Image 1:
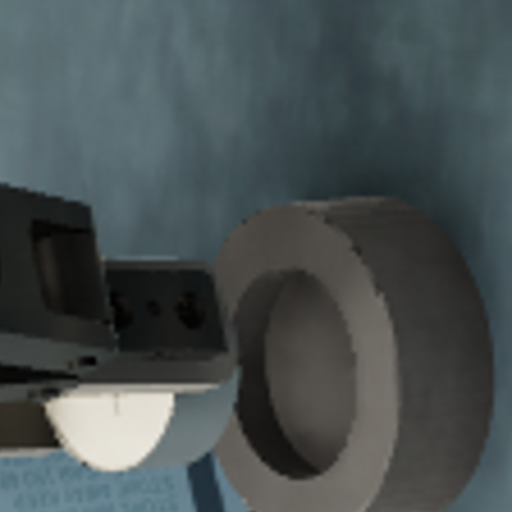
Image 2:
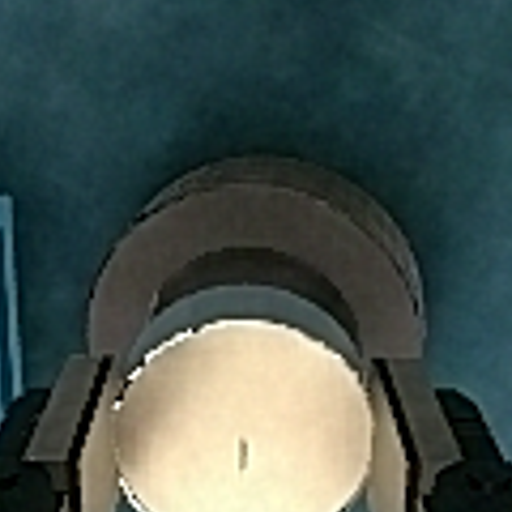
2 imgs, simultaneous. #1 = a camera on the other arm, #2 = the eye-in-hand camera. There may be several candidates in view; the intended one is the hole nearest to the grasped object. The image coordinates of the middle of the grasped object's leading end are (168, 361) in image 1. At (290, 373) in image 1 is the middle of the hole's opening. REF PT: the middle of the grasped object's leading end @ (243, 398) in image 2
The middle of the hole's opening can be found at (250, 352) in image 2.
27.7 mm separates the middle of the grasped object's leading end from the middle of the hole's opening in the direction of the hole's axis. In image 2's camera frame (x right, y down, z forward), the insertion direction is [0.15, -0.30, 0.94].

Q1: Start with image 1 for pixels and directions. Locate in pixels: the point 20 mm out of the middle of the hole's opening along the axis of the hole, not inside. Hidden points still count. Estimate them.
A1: (201, 383)
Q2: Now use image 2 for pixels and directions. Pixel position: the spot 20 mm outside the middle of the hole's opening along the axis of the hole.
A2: (234, 400)
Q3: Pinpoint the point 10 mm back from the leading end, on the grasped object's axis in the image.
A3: (243, 428)
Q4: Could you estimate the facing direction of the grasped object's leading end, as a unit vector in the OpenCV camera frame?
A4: [0.00, -0.30, 0.95]
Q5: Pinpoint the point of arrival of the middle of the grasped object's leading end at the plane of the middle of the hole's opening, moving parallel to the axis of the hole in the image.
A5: (265, 330)
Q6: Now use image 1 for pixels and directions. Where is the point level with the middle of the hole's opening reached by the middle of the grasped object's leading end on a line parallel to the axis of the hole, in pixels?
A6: (293, 347)
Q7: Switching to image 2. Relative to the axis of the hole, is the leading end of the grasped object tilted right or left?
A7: left
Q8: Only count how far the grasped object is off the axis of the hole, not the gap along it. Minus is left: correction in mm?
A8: -1.3 mm
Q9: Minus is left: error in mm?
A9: 1.3 mm
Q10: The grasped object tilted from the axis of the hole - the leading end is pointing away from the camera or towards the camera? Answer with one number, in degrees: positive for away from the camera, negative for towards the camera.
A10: 3
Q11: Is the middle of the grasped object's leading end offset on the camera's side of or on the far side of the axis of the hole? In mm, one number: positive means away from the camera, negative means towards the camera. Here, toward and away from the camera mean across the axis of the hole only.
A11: -4.8
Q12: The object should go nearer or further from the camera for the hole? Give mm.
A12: Further, 4.8 mm.
